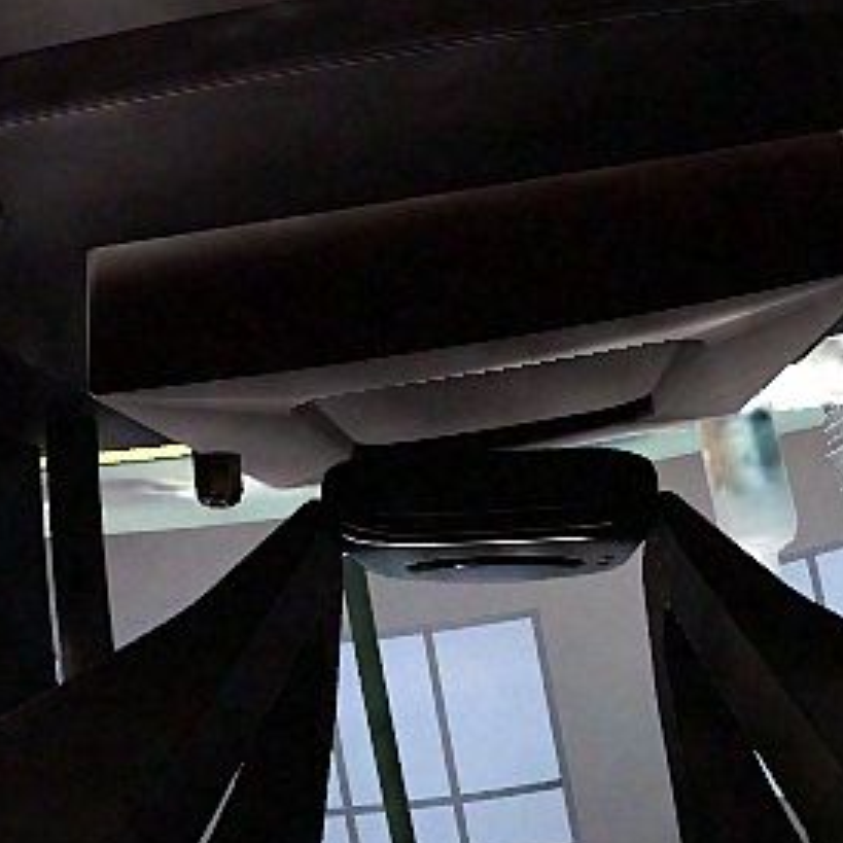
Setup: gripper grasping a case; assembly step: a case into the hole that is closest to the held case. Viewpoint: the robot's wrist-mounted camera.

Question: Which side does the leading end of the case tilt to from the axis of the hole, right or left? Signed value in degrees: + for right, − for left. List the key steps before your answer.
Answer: Leading end at [492, 488]
10 mm back along its center line: [495, 564]
If it were straight, that would be at [505, 563]
The difference has a component of 10.3 px left
At about 7.93 px/mm, that's 10.3 / 7.93 = 1.3 mm
Its back end leans asin(1.3 / 10) = 7° that way, so its leading end points right
Final answer: 7
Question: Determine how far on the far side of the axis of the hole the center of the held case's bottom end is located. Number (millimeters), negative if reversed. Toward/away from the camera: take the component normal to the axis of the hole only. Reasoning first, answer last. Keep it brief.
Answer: Leading end at [492, 488], hole at [504, 416]
Gap along the axis ≈ 8.7 mm
Pushed straight in, it lands at [481, 423]
Its miss has a component of 3.5 px away from the camera
Scale that way ≈ 1.41 px/mm
Offset = 3.5 / 1.41 = 2.5 mm
Final answer: 2.5
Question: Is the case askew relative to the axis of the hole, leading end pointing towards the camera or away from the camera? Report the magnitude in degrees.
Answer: 5 degrees away
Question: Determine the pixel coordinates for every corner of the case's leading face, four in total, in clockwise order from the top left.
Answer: [309, 449], [663, 438], [624, 510], [371, 519]
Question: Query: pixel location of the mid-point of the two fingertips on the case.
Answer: [492, 535]
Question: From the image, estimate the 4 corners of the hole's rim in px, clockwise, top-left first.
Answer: [271, 403], [723, 328], [658, 419], [356, 469]
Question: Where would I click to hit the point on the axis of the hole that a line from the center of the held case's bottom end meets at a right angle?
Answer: [515, 482]
